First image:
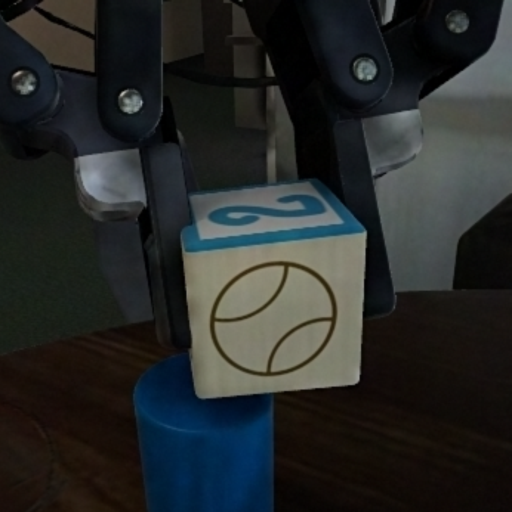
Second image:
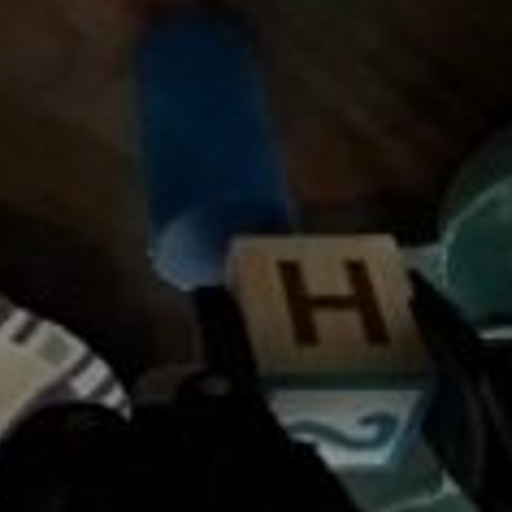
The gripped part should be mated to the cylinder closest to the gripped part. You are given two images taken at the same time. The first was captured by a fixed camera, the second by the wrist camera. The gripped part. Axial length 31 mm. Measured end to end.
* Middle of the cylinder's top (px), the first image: (201, 387)
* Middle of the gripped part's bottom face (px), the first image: (263, 351)
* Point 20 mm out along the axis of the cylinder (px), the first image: (196, 305)
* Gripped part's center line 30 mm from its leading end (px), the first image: (260, 213)
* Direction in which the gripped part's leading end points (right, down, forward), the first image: [0.11, 0.90, 0.42]
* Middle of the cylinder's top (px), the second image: (224, 250)
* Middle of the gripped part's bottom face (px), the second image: (297, 285)
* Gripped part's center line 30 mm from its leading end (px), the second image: (331, 425)
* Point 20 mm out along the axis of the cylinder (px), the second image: (240, 335)
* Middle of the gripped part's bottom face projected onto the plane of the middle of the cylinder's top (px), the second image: (288, 252)
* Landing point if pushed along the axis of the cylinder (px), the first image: (263, 384)
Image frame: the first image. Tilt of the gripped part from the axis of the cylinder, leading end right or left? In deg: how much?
0°
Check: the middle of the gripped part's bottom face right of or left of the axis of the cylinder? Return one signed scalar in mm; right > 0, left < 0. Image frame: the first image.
+12.9
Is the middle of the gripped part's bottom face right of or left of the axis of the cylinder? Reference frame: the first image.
Right
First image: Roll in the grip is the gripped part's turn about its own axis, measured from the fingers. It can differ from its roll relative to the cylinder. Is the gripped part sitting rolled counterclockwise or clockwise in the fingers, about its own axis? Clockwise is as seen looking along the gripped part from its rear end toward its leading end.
Clockwise
